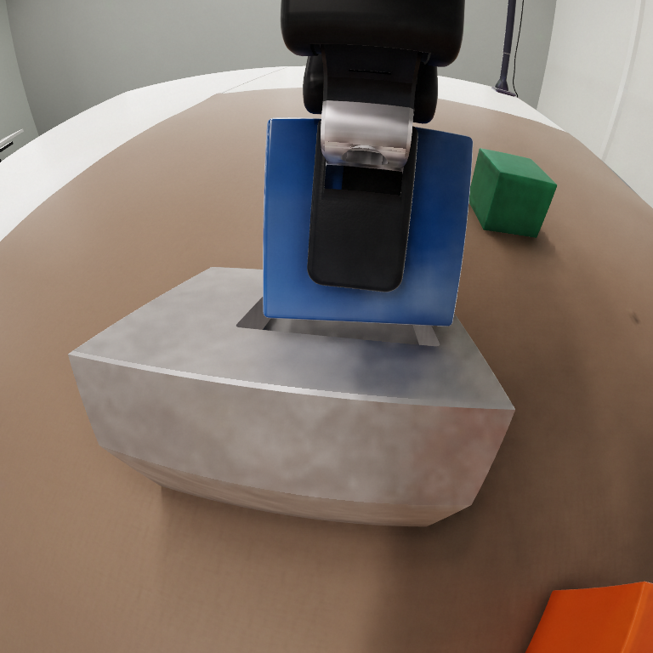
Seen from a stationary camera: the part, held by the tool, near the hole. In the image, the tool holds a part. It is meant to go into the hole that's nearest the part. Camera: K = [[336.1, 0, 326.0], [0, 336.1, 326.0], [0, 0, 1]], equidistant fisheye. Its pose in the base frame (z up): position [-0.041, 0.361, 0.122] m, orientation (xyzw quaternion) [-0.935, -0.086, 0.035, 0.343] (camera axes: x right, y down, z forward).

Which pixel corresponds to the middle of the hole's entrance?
[342, 303]
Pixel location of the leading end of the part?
[353, 296]
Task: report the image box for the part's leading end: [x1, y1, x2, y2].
[262, 276, 453, 328]
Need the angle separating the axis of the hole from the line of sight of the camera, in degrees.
71.4°
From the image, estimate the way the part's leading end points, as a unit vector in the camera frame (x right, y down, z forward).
[-0.05, 0.93, 0.36]
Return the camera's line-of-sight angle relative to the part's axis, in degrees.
74.2°
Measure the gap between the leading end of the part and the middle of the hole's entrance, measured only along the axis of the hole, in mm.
2.7 mm
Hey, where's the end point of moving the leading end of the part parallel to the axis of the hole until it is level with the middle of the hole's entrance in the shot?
[353, 304]
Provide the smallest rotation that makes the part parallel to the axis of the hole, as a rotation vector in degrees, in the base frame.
[2, 1, 0]
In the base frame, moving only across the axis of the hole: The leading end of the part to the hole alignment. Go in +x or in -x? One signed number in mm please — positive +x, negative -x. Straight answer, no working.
-3.3
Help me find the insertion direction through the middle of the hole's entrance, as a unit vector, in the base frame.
[0.02, -0.45, -0.89]
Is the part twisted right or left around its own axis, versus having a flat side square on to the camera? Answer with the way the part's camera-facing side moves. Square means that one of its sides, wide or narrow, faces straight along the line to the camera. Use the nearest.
right
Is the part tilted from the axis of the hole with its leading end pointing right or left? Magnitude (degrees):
right, 0.6°
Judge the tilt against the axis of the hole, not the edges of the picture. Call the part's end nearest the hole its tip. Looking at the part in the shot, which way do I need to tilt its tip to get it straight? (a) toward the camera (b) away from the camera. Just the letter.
b
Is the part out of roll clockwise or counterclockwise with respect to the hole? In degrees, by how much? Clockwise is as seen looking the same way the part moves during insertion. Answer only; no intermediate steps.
counterclockwise, 5.9°
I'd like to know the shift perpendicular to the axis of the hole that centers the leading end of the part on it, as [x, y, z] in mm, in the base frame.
[-3.3, 0.3, -0.2]
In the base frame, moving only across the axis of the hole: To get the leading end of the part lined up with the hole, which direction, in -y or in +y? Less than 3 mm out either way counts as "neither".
neither
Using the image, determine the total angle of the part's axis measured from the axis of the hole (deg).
1.7°
